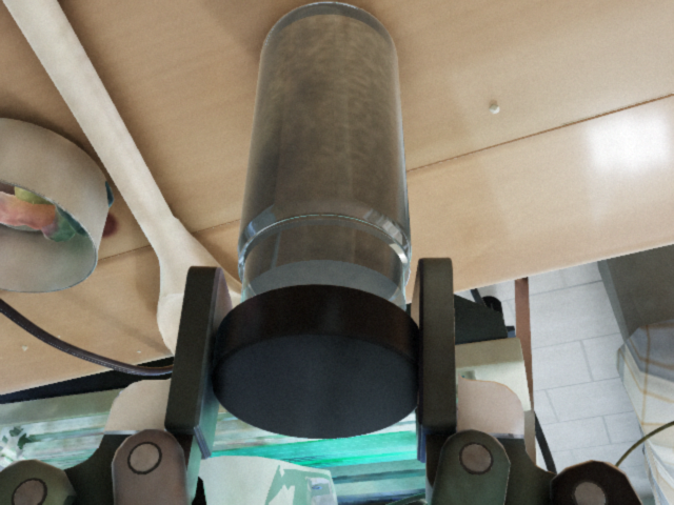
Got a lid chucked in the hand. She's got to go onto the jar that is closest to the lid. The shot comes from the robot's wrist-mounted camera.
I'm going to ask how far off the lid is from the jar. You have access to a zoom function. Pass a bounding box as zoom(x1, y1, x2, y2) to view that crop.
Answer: zoom(110, 130, 440, 460)
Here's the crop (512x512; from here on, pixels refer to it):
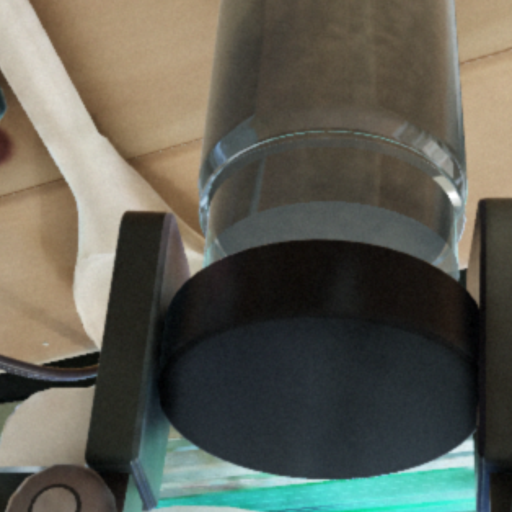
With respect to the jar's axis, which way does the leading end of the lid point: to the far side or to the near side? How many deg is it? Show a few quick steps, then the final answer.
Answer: Leading end at (325, 336)
10 mm back along its center line: (323, 401)
If it were straight, that would be at (323, 403)
The difference has a component of 2.1 px to the near side
At about 3.46 px/mm, that's 2.1 / 3.46 = 0.6 mm
Its back end leans asin(0.6 / 10) = 3° that way, so its leading end points to the far side
Final answer: Far side, 3°
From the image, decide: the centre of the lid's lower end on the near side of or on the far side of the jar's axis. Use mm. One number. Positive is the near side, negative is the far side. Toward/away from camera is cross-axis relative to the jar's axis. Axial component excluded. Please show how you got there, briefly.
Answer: Leading end at (325, 336), jar at (330, 278)
Gap along the axis ≈ 7.8 mm
Pushed straight on, it lands at (326, 287)
Its miss has a component of 9.1 px to the far side
Scale that way ≈ 3.86 px/mm
Offset = 9.1 / 3.86 = 2.4 mm
Final answer: -2.4
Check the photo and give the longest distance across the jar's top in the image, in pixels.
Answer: 258 px
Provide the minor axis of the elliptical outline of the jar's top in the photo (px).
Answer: 140 px
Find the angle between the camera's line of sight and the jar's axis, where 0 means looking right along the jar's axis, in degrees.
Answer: 57°
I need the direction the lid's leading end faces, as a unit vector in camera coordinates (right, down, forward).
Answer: [0.01, -0.76, 0.65]
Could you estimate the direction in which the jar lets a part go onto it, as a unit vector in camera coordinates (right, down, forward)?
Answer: [0.01, -0.79, 0.61]
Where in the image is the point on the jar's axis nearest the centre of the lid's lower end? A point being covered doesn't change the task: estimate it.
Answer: (329, 327)
